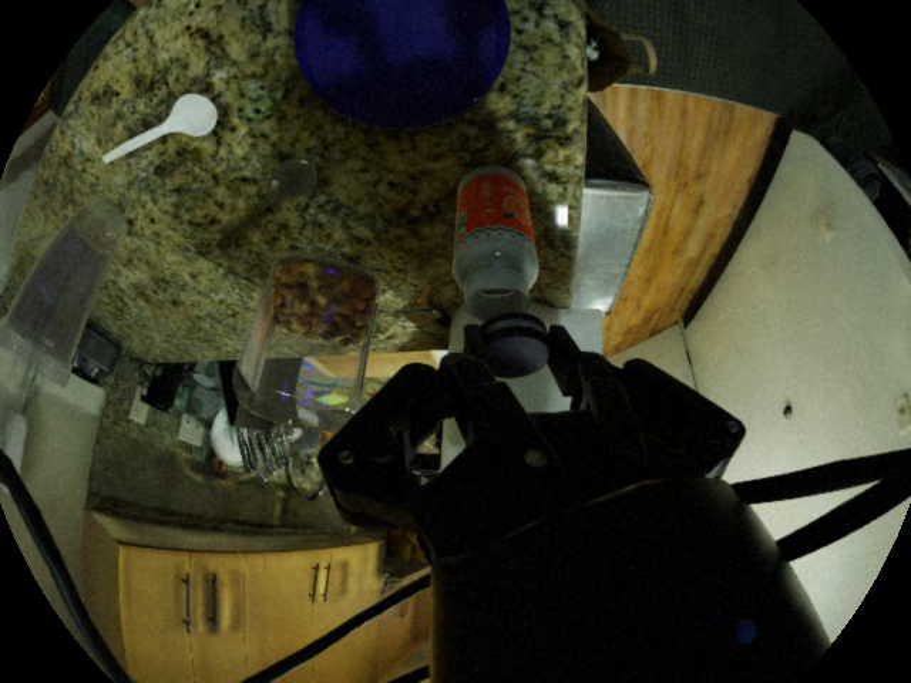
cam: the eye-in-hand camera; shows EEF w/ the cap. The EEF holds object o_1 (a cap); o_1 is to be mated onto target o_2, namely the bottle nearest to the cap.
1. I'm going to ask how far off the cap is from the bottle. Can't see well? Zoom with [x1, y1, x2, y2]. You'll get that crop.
[430, 260, 580, 410]
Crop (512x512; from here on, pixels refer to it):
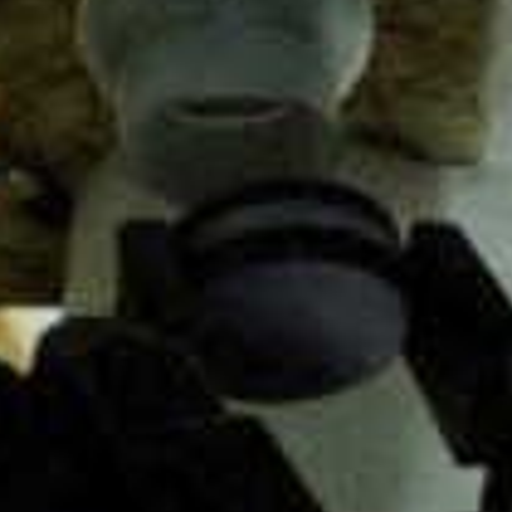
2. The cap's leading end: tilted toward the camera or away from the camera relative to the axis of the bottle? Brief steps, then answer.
If it were straight, the cap would be seen about 61° from end-on
It's seen about 50° from end-on
Its rear end leans 61 - 50 = 11° toward the camera, so its leading end points away from the camera
Final answer: away
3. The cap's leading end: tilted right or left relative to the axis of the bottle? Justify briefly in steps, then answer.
Leading end at [278, 262]
10 mm back along its center line: [285, 312]
If it were straight, that would be at [281, 319]
The difference has a component of 4.1 px right
At about 6.47 px/mm, that's 4.1 / 6.47 = 0.6 mm
Its rear end leans asin(0.6 / 10) = 3° that way, so its leading end points left
Final answer: left
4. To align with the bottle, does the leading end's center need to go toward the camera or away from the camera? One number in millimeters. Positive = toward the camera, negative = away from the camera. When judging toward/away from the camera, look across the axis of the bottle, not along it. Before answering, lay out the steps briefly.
Leading end at [278, 262], bottle at [229, 155]
Gap along the axis ≈ 14.3 mm
Pushed straight on, it lands at [275, 187]
Its miss has a component of 33.0 px away from the camera
Scale that way ≈ 3.43 px/mm
Offset = 33.0 / 3.43 = 9.6 mm
Final answer: 9.6
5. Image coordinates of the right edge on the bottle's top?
[343, 152]
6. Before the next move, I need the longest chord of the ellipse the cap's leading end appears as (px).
249 px
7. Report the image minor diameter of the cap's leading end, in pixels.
160 px
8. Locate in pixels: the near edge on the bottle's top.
[224, 85]
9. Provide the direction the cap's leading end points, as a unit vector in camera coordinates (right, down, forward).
[0.01, -0.77, 0.64]
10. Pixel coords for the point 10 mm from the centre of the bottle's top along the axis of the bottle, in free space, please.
[230, 209]
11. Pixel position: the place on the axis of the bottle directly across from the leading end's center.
[231, 233]
